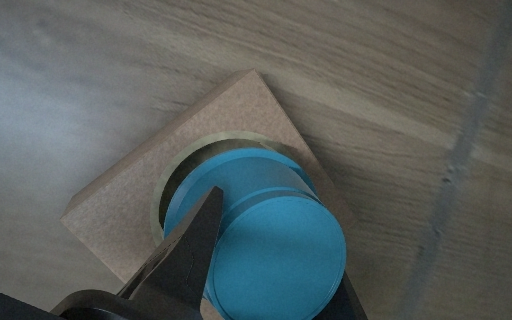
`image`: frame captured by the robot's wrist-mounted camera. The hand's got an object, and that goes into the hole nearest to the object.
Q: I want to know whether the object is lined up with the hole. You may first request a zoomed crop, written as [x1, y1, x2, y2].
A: [90, 60, 350, 320]
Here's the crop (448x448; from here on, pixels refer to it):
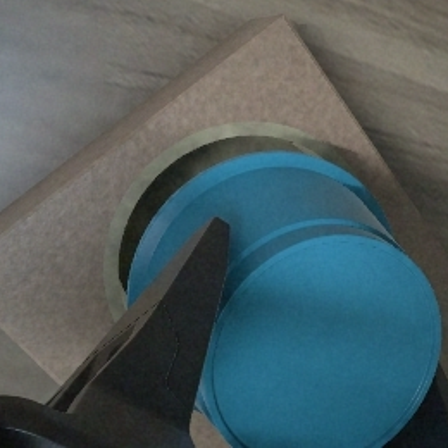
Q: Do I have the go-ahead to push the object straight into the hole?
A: Yes. It's lined up and straight, so slide it straight in.
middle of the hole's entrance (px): (249, 261)
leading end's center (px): (269, 287)
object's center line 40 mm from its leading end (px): (325, 353)
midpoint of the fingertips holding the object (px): (312, 297)
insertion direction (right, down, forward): [-0.30, -0.18, 0.94]
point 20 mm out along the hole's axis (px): (266, 283)
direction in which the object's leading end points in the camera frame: [-0.33, -0.19, 0.92]
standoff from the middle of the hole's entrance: 26.3 mm
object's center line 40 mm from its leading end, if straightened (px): (320, 351)
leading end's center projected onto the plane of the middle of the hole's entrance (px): (245, 258)
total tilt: 2°
